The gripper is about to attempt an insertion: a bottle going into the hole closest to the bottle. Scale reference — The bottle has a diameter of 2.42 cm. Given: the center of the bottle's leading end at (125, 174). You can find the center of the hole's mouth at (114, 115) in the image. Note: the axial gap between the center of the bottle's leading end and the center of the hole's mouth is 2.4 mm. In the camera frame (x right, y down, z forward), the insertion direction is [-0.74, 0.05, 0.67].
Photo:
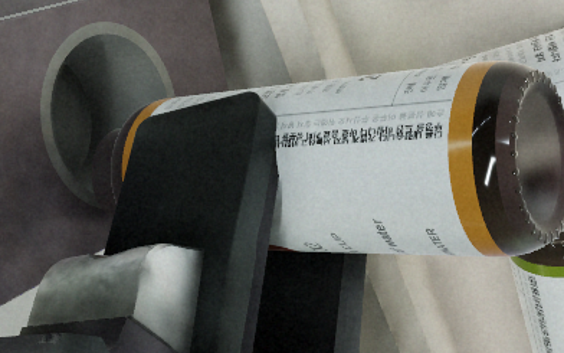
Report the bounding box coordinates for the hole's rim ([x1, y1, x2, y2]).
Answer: [50, 34, 169, 197]
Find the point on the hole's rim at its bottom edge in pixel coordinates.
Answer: (119, 197)
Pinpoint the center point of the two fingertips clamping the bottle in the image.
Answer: (257, 166)
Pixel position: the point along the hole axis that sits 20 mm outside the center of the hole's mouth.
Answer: (201, 107)
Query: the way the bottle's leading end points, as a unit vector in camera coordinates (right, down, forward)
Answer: [-0.75, 0.06, 0.65]
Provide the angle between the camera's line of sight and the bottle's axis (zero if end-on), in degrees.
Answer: 46
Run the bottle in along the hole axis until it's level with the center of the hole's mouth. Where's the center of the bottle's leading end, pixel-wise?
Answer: (115, 175)
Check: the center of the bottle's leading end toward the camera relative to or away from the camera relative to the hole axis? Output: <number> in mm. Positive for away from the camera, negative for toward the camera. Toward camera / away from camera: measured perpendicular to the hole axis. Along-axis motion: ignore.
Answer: 0
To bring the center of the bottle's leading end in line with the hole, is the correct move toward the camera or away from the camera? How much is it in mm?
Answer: 0 mm
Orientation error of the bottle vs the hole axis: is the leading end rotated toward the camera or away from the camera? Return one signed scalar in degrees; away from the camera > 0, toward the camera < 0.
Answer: -1
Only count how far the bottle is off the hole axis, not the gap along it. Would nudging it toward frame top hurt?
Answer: No
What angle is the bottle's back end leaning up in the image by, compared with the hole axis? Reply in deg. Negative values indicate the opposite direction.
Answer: 1
